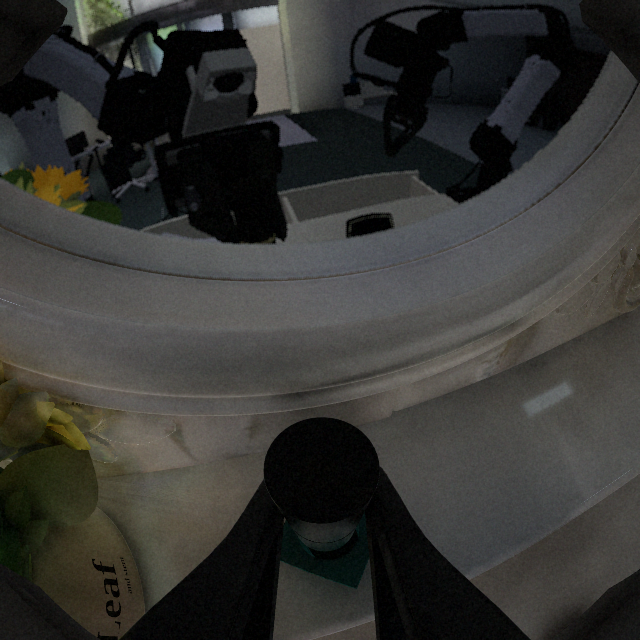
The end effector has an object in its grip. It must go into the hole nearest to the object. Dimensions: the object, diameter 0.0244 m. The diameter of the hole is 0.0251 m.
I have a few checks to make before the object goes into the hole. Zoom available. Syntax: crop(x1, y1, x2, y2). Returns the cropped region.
crop(230, 430, 390, 590)
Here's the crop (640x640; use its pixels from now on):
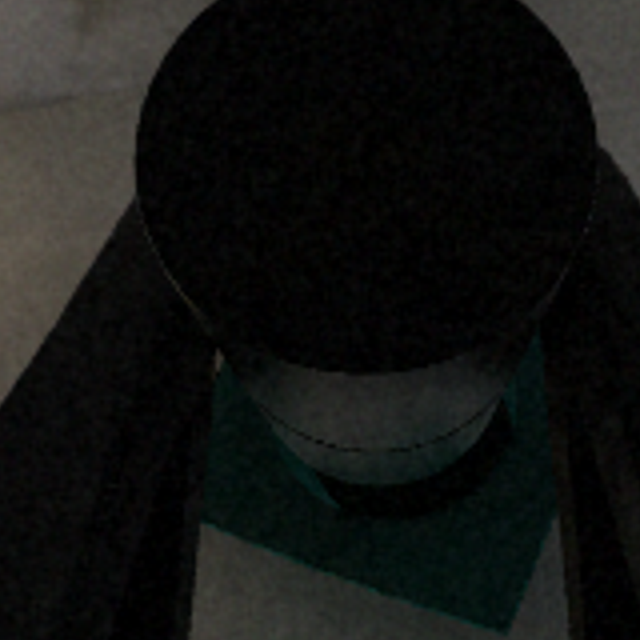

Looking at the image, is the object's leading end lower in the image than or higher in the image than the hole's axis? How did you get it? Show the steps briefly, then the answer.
Lower end at (379, 374), hole at (392, 404)
Gap along the axis ≈ 1.0 mm
Pushed straight in, it lands at (380, 375)
Its miss has a component of 28.8 px up in the image
Scale that way ≈ 9.05 px/mm
Offset = 28.8 / 9.05 = 3.2 mm
Answer: Higher

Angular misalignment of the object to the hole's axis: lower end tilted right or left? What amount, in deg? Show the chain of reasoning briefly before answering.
Lower end at (379, 374)
50 mm back along its center line: (372, 259)
If it were straight, that would be at (322, 260)
The difference has a component of 50.1 px right
At about 14.67 px/mm, that's 50.1 / 14.67 = 3.4 mm
Its back end leans asin(3.4 / 50) = 4° that way, so its lower end points left
Answer: Left, 4 degrees

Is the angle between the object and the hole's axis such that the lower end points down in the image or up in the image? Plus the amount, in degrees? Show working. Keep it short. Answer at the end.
Lower end at (379, 374)
50 mm back along its center line: (372, 259)
If it were straight, that would be at (322, 260)
The difference has a component of 1.1 px up in the image
At about 13.6 px/mm, that's 1.1 / 13.6 = 0.1 mm
Its back end leans asin(0.1 / 50) = 0° that way
Answer: 0 degrees
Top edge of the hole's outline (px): (391, 291)
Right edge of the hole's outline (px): (515, 399)
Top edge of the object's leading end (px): (379, 264)
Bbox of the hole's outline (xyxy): [270, 291, 515, 519]
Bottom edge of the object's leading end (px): (380, 486)
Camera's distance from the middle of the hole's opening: 14.2 cm
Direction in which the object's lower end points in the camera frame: [0.02, 0.71, 0.70]
